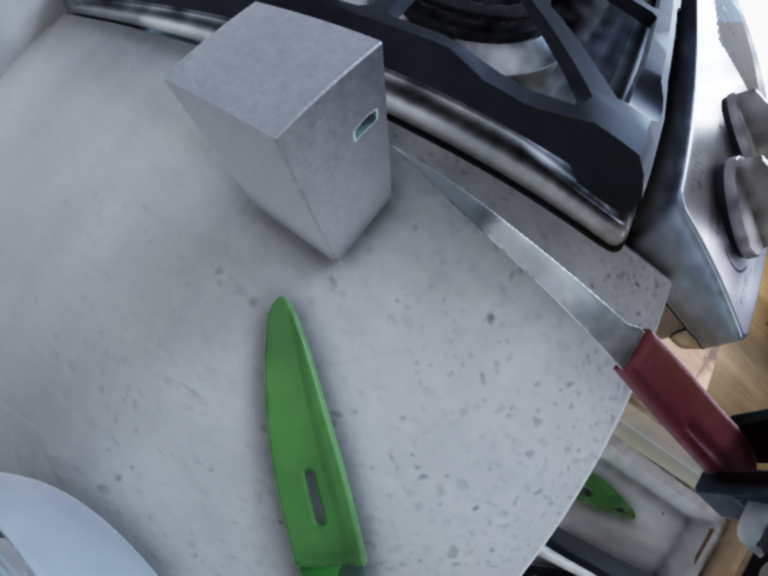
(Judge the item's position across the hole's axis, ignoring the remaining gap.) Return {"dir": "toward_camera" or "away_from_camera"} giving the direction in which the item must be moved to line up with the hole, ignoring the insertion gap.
{"dir": "away_from_camera"}

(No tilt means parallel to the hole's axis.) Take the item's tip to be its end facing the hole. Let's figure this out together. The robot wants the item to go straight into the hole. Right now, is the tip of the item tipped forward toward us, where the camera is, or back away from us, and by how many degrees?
Forward toward us, 3 degrees.

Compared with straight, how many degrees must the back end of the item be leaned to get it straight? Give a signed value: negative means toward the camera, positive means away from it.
-3°

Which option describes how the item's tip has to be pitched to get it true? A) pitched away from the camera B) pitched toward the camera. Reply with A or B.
A

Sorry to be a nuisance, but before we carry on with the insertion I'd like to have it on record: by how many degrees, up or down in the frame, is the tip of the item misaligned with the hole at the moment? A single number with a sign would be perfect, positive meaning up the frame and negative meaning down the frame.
+6°

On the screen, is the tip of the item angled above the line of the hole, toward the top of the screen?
Yes
